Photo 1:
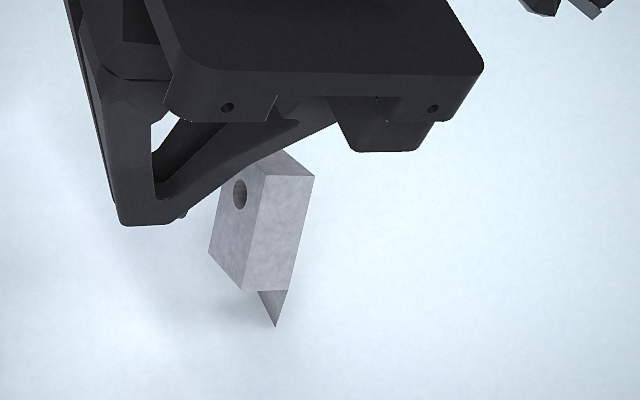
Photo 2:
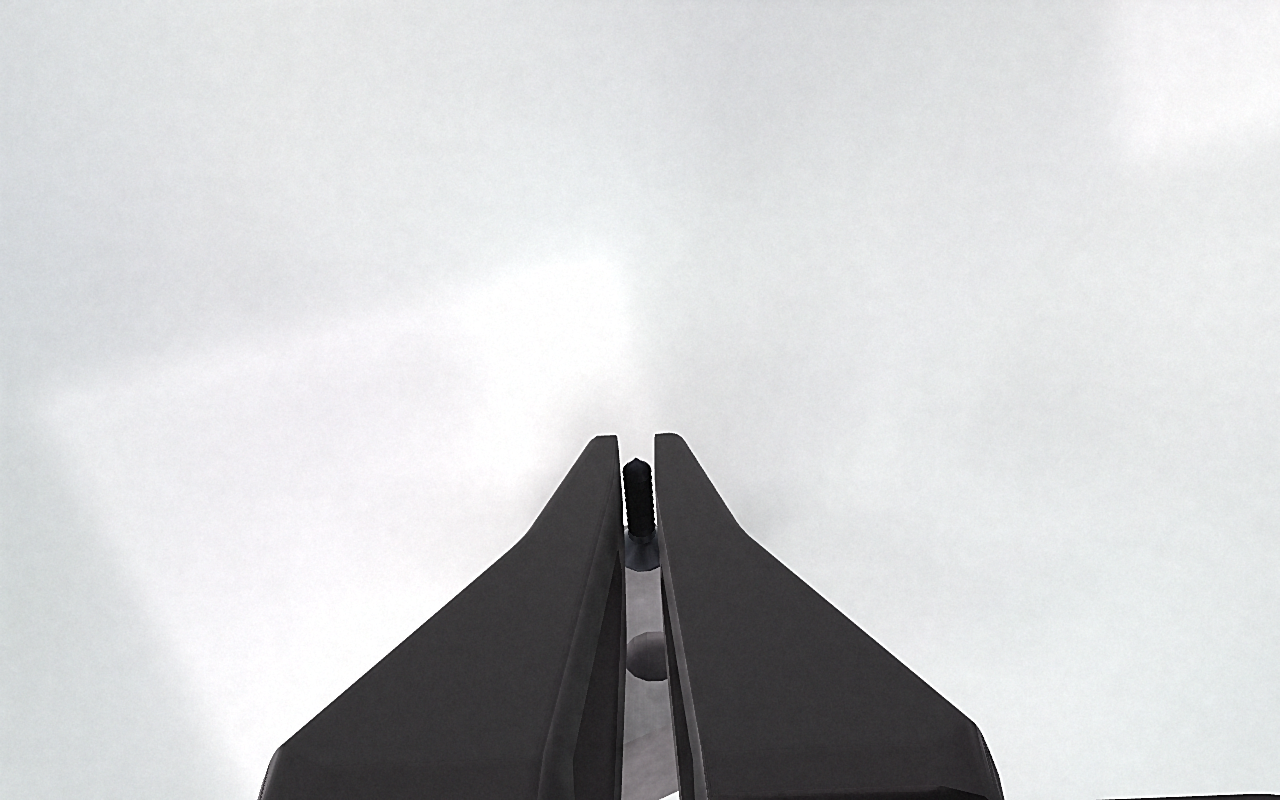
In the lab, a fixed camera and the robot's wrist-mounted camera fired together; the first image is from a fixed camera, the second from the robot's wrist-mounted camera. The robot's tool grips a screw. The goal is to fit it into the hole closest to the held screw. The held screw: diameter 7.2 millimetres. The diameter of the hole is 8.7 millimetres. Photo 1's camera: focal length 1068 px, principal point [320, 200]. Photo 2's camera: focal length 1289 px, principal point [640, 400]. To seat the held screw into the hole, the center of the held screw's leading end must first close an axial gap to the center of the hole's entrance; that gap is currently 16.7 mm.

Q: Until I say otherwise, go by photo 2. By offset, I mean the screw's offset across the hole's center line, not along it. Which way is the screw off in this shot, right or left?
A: It's off to the left.
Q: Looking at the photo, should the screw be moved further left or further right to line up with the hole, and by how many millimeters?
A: Further right, 1 mm
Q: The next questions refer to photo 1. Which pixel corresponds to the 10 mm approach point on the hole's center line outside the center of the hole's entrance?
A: [207, 194]
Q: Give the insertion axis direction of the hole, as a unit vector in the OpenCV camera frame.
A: [0.85, 0.00, 0.53]
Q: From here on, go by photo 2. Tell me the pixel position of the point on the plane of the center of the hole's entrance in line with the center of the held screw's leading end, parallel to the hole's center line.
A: [647, 632]
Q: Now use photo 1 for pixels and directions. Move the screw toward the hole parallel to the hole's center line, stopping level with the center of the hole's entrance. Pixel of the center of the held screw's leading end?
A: [235, 206]
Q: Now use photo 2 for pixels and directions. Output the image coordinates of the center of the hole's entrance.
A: [654, 655]
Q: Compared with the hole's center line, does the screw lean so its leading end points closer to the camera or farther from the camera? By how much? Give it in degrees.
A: 9° farther
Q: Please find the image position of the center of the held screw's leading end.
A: [643, 549]
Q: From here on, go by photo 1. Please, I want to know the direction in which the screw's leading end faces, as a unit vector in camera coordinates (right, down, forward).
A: [0.77, 0.09, 0.63]
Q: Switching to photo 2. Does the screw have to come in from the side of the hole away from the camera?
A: Yes
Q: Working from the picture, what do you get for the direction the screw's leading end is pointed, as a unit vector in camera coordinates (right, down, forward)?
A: [0.05, 0.66, 0.75]
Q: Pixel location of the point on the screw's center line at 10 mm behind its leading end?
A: [639, 502]
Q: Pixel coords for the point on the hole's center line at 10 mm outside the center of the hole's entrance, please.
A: [652, 607]
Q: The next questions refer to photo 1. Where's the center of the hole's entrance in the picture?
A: [239, 194]
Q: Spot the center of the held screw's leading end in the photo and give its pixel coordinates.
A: [181, 206]
